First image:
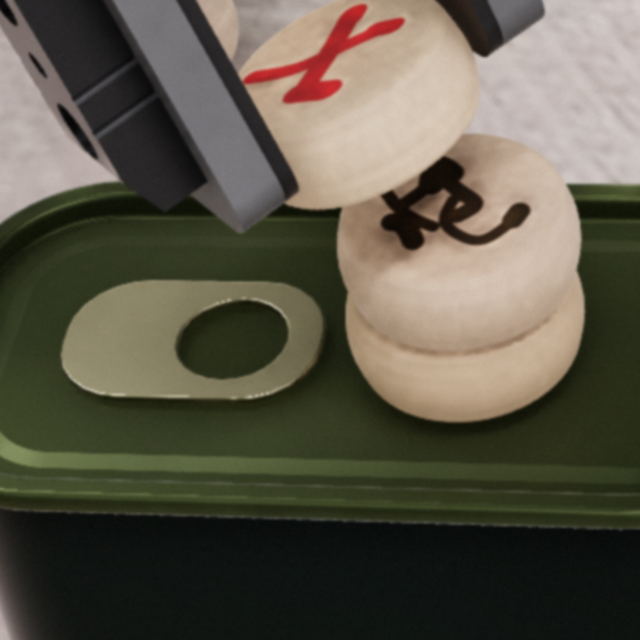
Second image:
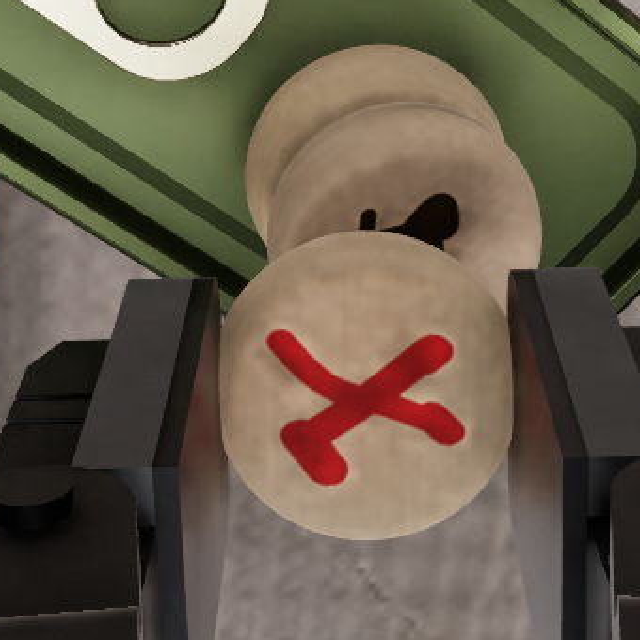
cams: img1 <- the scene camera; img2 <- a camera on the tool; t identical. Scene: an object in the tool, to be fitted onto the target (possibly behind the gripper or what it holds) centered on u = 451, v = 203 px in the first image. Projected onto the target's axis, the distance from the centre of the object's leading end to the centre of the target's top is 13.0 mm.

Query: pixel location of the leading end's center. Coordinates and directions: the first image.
(374, 137)
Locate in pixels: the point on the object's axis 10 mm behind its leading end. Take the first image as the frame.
(331, 57)
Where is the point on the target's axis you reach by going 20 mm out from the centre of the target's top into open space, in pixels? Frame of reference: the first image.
(423, 51)
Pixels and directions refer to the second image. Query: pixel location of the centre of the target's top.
(415, 267)
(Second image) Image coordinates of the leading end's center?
(365, 361)
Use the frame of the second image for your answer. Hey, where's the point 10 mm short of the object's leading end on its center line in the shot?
(366, 408)
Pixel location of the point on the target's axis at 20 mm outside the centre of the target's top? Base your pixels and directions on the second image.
(465, 403)
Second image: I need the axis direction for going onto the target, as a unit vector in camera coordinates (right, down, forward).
[-0.17, -0.52, 0.84]
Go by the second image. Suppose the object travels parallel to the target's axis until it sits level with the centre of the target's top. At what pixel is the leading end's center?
(338, 275)
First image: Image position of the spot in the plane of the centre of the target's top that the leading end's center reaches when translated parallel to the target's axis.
(394, 234)
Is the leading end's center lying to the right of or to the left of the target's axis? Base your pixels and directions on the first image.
Left
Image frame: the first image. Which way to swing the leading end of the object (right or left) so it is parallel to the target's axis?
Left
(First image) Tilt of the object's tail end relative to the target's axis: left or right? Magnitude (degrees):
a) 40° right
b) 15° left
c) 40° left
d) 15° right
b
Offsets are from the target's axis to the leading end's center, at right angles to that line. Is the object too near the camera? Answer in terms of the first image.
Yes
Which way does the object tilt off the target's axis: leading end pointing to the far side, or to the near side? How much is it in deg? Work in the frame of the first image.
10° to the near side
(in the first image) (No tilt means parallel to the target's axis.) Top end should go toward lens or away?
toward
